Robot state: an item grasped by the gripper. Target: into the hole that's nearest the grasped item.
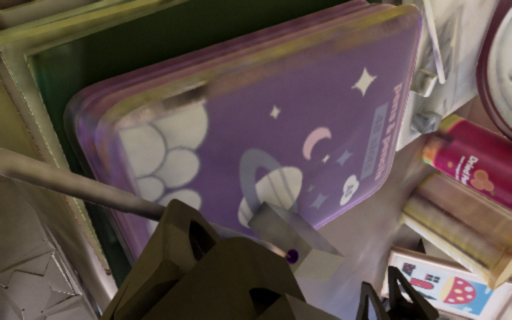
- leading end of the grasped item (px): (289, 256)
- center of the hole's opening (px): (292, 256)
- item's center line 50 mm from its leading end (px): (236, 239)
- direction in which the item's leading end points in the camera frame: [0.61, 0.36, 0.71]
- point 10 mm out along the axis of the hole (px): (283, 254)
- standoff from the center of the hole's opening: 2.9 mm
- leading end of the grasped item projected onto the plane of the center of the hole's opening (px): (292, 257)
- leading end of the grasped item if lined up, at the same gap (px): (289, 255)
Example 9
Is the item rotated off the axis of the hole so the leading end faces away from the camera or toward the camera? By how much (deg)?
toward, 1°
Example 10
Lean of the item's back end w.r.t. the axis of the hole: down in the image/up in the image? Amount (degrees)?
up, 3°
